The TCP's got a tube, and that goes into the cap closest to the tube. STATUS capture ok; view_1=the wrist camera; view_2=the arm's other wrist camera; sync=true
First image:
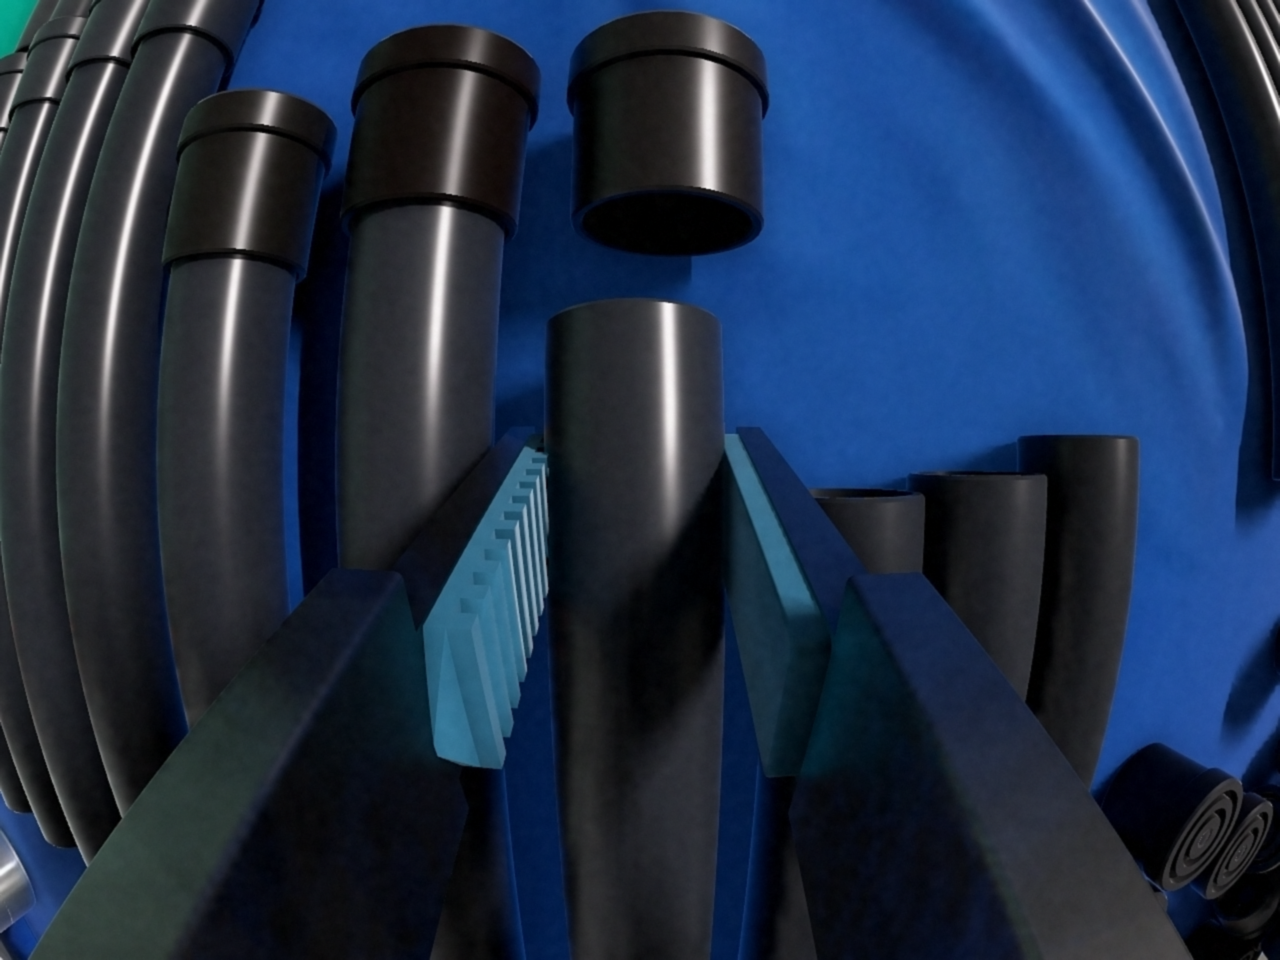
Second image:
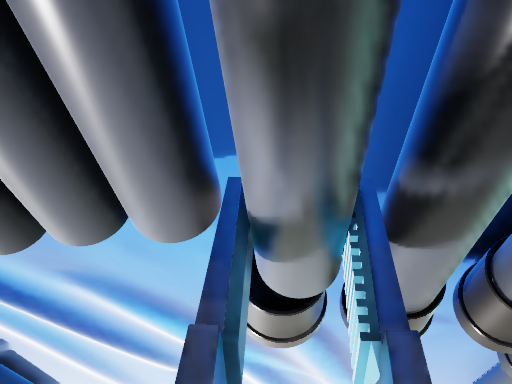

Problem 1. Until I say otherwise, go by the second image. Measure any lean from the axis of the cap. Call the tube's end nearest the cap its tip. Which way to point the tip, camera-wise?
Toward the camera.
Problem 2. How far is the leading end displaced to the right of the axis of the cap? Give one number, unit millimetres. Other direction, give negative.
4.7
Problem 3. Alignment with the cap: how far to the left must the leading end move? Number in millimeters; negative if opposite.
4.7
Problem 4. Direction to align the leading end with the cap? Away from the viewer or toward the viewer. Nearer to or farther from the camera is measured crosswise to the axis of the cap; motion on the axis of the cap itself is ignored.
Away
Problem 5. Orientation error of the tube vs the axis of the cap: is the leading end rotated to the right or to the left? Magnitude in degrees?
Right, 1.5°
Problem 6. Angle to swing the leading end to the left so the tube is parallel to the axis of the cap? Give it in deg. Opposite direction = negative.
1.5
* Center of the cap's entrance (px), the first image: [667, 227]
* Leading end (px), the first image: [633, 324]
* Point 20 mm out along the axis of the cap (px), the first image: [665, 355]
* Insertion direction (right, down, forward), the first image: [0.02, -1.00, -0.06]
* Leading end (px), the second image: [298, 257]
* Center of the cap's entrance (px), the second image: [281, 271]
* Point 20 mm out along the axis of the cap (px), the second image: [282, 245]
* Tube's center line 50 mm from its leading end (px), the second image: [300, 177]
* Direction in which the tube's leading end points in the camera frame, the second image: [0.06, 0.45, 0.89]
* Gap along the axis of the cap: 15.9 mm
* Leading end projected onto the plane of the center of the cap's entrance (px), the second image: [296, 277]
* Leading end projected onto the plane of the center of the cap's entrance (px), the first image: [635, 222]
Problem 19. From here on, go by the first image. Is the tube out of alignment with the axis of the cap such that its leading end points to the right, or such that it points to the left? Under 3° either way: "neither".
neither
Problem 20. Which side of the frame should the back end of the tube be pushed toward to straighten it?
Left
